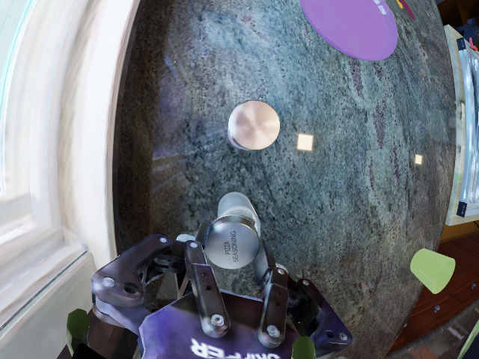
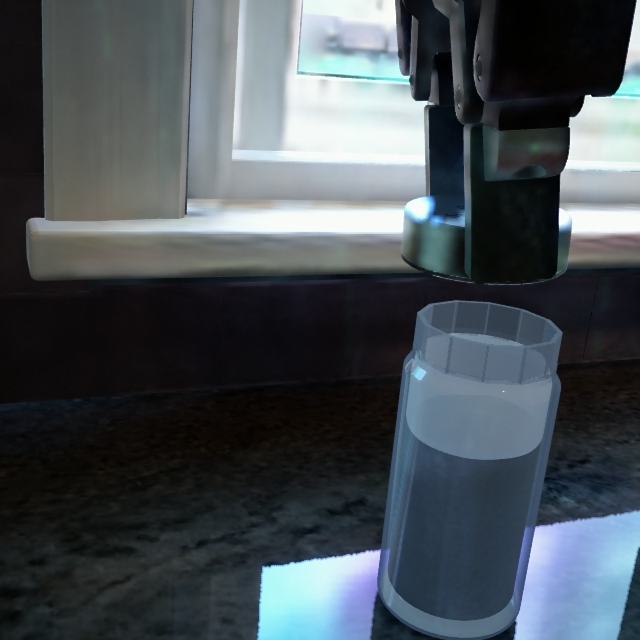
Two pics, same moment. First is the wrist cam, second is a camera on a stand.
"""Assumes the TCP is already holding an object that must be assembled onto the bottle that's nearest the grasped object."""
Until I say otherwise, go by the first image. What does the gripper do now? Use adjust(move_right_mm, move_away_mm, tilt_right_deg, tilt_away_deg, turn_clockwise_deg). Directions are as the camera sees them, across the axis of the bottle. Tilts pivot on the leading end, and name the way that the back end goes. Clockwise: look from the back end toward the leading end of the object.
adjust(8.1, 2.4, 0, -4, 0)
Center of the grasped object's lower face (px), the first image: (231, 239)
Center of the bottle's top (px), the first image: (240, 233)
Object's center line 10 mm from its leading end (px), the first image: (232, 244)
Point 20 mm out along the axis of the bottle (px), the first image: (242, 242)
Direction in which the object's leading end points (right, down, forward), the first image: [-0.08, -0.21, 0.97]
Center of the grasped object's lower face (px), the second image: (482, 260)
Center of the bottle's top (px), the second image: (489, 322)
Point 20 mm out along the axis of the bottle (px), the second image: (500, 250)
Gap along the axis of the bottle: 15.1 mm
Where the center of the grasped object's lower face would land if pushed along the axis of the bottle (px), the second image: (474, 312)
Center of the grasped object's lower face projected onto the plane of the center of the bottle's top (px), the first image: (230, 232)
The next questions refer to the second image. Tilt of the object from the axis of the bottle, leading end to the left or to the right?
Right
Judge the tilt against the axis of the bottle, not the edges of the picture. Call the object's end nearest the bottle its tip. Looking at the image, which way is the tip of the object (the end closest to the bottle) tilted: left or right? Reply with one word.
right
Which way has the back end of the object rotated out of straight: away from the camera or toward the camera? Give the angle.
Toward the camera, 2°
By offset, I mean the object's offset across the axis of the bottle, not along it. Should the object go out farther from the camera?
No
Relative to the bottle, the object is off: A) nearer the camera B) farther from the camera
B
